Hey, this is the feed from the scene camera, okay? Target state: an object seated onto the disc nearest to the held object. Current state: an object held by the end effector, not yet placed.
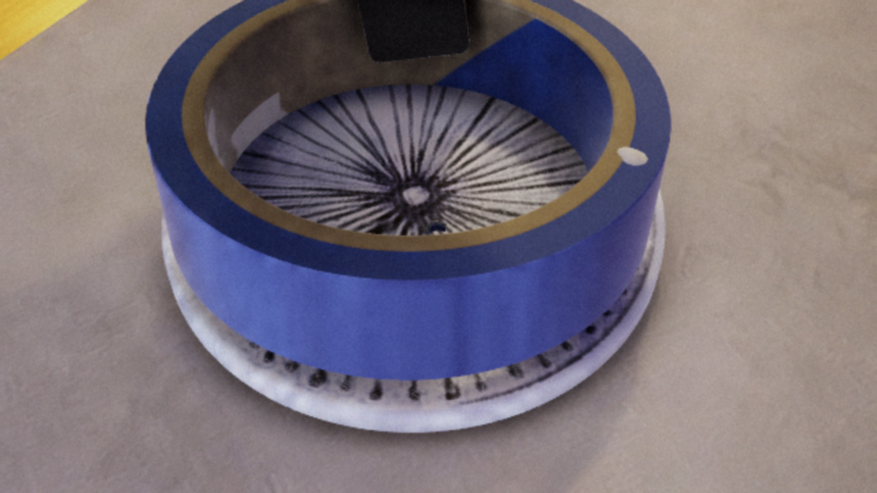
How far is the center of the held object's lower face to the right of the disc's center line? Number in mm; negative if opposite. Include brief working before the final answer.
Bottom at (410, 192), disc at (414, 197)
Gap along the axis ≈ 6.6 mm
Pushed straight on, it lands at (410, 214)
Its miss has a component of 3.9 px left
Scale that way ≈ 4.83 px/mm
Offset = 3.9 / 4.83 = 0.8 mm
Final answer: -0.8
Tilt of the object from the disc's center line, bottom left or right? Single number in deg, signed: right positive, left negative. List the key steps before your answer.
Bottom at (410, 192)
20 mm back along its center line: (409, 112)
If it were straight, that would be at (409, 119)
The difference has a component of 1.0 px right
At about 5.38 px/mm, that's 1.0 / 5.38 = 0.2 mm
Its upper end leans asin(0.2 / 20) = 1° that way, so its bottom points left
Final answer: -1
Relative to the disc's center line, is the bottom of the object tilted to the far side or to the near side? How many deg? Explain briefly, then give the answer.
If it were straight, the object would be seen about 43° from end-on
It's seen about 49° from end-on
Its upper end leans 49 - 43 = 6° to the far side, so its bottom points to the near side
Final answer: 6° to the near side
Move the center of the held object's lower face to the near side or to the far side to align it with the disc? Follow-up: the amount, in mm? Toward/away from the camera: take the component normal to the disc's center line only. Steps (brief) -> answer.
Bottom at (410, 192), disc at (414, 197)
Gap along the axis ≈ 6.6 mm
Pushed straight on, it lands at (410, 214)
Its miss has a component of 17.0 px to the near side
Scale that way ≈ 3.59 px/mm
Offset = 17.0 / 3.59 = 4.7 mm
Final answer: 4.7 mm to the far side
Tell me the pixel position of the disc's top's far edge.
(411, 37)
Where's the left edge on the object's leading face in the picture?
(171, 194)
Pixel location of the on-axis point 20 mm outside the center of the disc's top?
(413, 127)
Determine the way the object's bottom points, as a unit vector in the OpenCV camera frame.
[-0.01, 0.71, 0.70]
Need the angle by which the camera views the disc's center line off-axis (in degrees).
43
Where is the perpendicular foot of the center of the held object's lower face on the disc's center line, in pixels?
(414, 175)
